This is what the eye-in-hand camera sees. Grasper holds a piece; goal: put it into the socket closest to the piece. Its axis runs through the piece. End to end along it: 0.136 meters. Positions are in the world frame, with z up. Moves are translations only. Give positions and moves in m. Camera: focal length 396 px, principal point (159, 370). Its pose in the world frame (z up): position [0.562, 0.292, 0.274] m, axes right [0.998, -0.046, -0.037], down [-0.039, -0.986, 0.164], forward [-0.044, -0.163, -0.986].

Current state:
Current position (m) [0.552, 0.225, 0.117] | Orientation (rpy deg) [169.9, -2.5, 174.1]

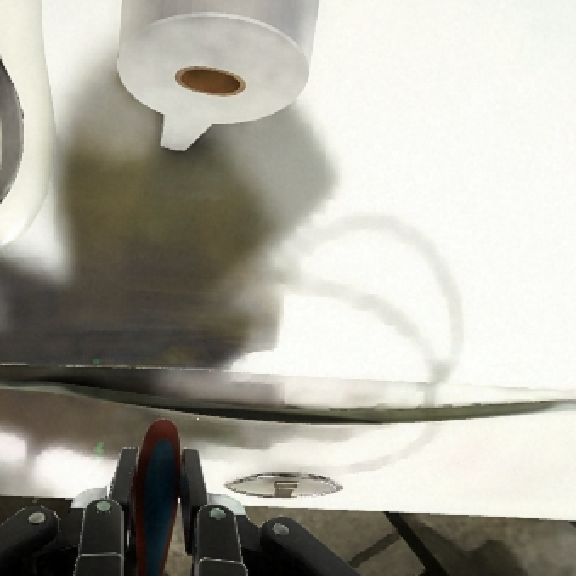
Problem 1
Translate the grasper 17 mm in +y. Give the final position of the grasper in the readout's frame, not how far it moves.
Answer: [0.552, 0.242, 0.117]
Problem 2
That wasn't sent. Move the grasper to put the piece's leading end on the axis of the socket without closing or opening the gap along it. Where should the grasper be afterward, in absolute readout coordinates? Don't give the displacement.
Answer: [0.556, 0.224, 0.106]
